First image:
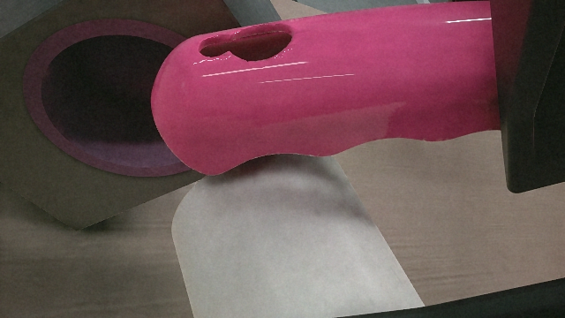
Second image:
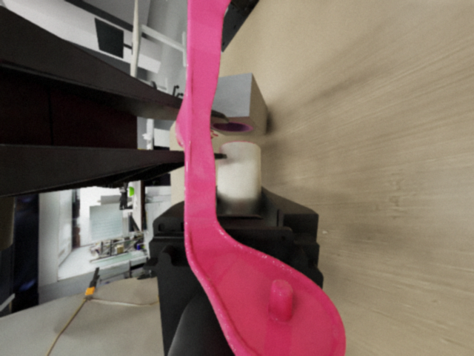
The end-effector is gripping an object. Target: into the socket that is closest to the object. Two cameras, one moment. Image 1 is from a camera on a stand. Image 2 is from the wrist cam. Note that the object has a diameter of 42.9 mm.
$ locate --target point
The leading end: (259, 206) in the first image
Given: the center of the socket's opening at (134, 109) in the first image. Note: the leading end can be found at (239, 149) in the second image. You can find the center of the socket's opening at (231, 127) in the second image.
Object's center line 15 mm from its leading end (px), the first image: (281, 258)
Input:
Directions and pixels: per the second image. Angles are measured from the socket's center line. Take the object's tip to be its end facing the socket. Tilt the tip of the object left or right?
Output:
Right
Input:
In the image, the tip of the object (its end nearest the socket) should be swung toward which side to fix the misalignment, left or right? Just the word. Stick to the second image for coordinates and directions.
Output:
right
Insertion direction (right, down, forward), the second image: [0.07, -0.99, -0.09]
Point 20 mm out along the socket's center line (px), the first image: (122, 165)
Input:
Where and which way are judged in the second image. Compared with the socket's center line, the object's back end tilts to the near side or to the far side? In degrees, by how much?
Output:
16.8° to the near side
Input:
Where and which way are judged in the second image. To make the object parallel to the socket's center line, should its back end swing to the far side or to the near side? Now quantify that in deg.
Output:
16.8° to the far side
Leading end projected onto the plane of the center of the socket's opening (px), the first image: (256, 125)
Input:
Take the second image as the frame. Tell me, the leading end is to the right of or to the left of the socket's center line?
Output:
Right
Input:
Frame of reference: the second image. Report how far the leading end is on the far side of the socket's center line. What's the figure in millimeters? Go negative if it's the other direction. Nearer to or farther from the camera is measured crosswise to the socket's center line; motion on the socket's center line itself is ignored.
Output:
-31.0
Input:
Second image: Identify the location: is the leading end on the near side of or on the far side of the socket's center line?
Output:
Near side
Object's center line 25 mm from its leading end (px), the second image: (239, 172)
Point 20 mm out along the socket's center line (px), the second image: (230, 144)
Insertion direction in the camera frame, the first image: [-0.06, -0.73, 0.68]
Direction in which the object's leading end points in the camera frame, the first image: [-0.35, -0.69, 0.63]
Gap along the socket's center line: 28.4 mm
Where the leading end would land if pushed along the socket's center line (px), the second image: (241, 121)
